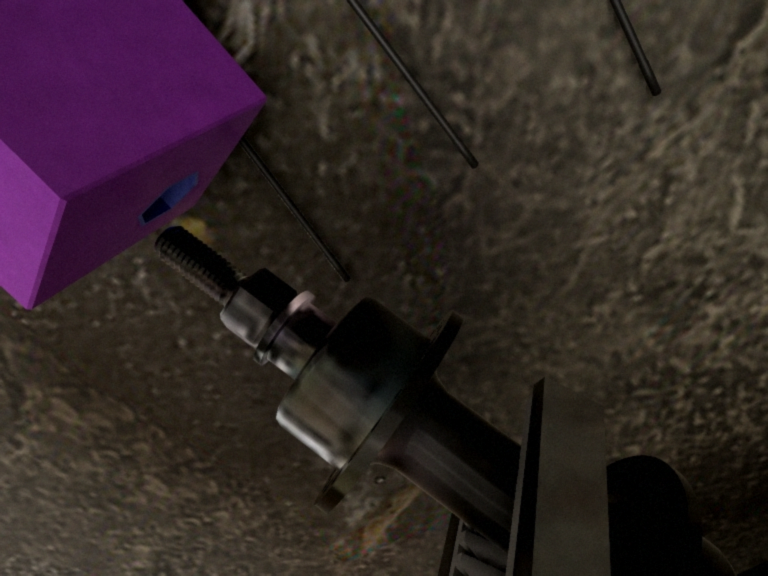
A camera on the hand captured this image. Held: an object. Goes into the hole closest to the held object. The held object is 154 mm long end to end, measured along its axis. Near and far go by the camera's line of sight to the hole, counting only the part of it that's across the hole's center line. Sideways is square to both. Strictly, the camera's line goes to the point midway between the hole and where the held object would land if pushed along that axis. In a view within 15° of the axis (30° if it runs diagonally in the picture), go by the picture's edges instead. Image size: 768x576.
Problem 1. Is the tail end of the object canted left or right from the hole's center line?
Right
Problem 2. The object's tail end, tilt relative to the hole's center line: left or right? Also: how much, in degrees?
9° right
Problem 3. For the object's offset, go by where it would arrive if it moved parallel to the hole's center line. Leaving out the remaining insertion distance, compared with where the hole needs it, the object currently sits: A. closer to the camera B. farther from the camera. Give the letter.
A
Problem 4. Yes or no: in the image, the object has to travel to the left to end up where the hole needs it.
No
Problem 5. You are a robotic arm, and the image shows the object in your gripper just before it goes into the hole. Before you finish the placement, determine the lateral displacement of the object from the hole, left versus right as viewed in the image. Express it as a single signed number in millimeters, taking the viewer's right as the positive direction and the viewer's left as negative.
-6 mm
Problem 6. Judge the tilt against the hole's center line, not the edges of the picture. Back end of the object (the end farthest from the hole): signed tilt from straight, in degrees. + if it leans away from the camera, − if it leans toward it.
-17°
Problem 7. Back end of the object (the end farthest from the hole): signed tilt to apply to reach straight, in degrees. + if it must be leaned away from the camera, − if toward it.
17°
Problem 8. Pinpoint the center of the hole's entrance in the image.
(169, 199)
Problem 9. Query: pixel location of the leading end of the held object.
(166, 239)
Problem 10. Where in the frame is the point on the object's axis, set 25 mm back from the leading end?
(267, 314)
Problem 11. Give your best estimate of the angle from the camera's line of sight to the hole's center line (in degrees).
77
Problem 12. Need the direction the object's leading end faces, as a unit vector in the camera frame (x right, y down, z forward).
[-0.81, -0.58, 0.08]
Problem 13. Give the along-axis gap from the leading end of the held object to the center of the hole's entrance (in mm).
7
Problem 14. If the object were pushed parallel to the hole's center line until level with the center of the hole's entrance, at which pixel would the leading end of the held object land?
(141, 213)
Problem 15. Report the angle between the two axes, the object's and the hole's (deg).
19
